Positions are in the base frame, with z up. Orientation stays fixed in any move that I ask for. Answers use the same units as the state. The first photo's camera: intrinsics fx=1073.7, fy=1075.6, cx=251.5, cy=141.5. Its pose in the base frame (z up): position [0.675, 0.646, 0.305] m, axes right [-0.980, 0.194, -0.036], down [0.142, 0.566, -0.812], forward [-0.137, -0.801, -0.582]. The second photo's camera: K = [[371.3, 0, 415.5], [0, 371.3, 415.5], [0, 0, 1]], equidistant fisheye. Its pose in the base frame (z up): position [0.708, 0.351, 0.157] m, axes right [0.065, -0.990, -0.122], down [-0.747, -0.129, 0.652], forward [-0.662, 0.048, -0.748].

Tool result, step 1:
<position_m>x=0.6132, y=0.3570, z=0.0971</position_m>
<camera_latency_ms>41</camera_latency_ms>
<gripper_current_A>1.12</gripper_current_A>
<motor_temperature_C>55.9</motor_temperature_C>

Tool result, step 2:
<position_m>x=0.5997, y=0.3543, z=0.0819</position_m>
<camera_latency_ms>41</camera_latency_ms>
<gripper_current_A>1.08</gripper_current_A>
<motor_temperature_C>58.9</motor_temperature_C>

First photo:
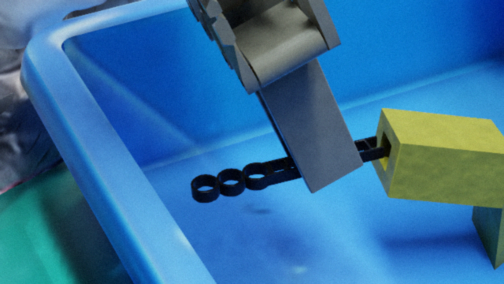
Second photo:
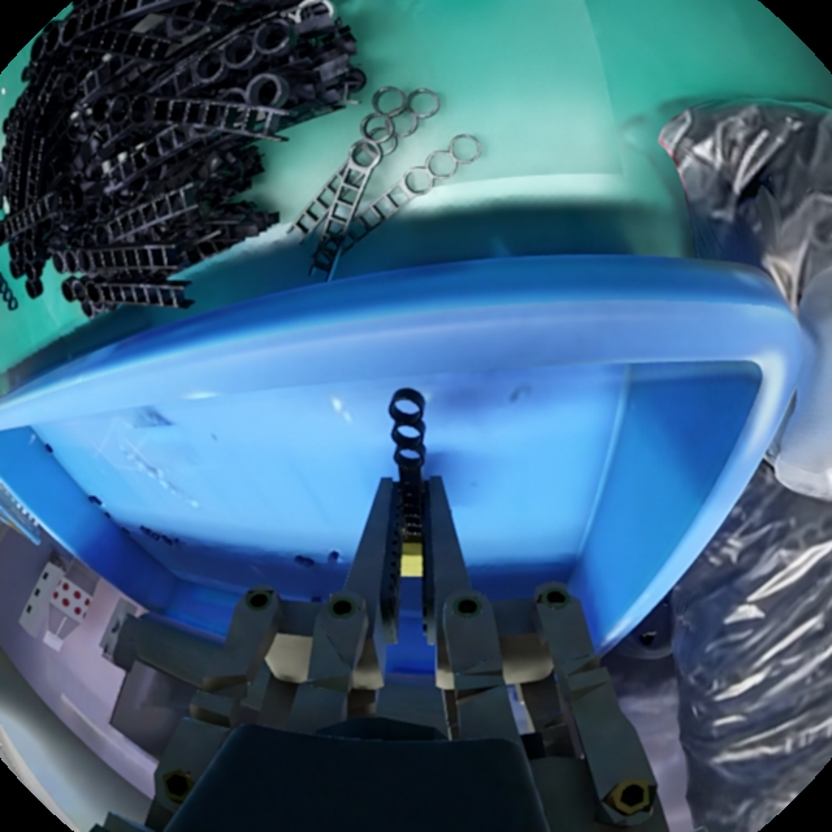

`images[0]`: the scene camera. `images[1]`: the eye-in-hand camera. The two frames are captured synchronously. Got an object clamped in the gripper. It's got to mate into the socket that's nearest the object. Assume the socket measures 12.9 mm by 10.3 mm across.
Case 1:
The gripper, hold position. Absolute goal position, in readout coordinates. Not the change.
x=0.5997, y=0.3543, z=0.0819
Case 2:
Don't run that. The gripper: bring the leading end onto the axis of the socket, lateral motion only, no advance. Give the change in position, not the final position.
x=0.0004, y=-0.0014, z=-0.0025
